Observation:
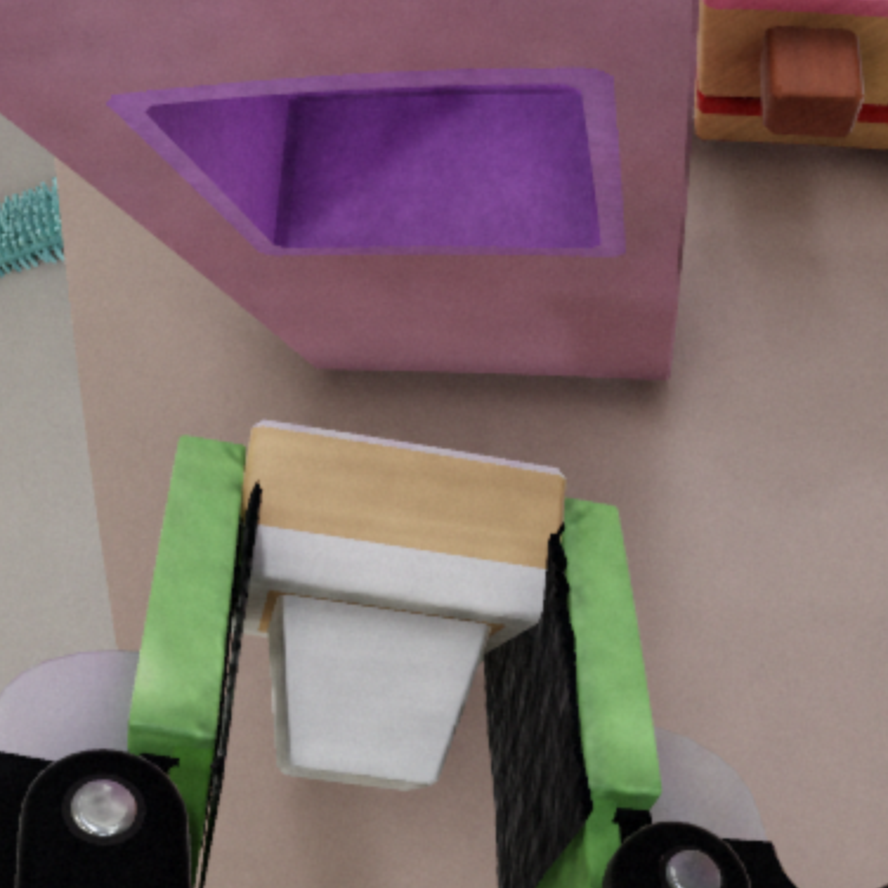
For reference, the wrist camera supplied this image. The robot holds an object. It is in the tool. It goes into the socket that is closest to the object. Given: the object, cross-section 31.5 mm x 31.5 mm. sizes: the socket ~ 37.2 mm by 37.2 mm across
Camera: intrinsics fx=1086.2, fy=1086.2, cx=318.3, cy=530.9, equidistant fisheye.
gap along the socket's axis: 27.2 mm
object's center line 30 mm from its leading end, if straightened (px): (365, 761)

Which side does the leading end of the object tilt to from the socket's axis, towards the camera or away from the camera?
away

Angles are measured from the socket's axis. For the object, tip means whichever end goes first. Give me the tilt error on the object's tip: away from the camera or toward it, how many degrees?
Away from the camera, 11°
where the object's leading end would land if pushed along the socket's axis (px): (406, 254)
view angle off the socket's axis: 67°

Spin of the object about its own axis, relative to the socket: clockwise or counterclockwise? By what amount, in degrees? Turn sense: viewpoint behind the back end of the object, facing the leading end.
clockwise, 21°
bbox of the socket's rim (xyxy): [138, 83, 601, 248]
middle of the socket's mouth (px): (398, 180)

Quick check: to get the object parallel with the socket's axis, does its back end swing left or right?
right

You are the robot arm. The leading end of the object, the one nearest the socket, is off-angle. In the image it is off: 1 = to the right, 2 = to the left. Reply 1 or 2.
1
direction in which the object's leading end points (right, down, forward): [0.13, -0.95, 0.27]
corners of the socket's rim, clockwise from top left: (138, 106), (580, 83), (601, 248), (276, 248)

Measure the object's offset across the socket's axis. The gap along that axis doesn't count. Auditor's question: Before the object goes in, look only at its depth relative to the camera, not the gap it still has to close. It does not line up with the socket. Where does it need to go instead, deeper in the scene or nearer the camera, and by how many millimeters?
Nearer the camera, 21.5 mm

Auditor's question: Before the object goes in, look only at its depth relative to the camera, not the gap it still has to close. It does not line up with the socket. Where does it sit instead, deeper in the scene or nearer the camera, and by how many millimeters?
Deeper in the scene, 21.5 mm

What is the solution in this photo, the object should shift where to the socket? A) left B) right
A

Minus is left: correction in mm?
-1.4 mm
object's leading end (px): (388, 488)
